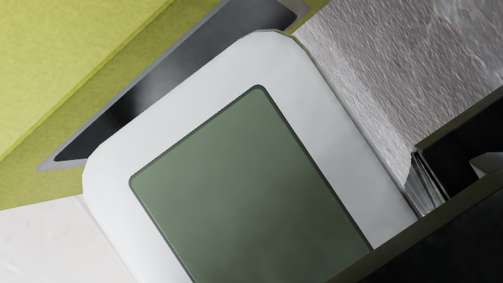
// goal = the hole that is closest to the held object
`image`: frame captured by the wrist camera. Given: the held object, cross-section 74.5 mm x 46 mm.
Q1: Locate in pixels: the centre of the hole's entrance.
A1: (183, 84)

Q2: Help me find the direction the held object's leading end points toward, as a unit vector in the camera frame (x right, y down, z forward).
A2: [-0.56, -0.83, 0.01]

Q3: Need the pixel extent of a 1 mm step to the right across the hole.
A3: 3.3

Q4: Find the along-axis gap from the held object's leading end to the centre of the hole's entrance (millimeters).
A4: 6.5 mm

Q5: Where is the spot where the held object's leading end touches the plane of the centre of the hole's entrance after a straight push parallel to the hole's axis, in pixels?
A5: (183, 85)

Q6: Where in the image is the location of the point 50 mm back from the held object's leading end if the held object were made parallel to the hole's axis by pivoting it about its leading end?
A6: (292, 236)

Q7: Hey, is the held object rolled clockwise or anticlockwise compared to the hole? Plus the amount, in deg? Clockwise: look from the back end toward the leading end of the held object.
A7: clockwise, 7°

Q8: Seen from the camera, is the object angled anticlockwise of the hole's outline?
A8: No

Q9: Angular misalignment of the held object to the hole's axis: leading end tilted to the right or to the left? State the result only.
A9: right

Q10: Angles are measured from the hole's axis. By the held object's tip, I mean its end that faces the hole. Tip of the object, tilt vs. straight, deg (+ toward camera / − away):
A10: -2°

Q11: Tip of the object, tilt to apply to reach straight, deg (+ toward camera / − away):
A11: 2°

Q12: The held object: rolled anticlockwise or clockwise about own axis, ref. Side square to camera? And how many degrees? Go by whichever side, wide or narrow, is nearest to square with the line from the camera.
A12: anticlockwise, 14°

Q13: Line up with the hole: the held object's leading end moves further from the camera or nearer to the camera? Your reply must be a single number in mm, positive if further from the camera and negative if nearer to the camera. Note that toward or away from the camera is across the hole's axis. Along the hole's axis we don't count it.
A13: -0.8

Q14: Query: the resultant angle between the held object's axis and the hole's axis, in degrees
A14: 3°
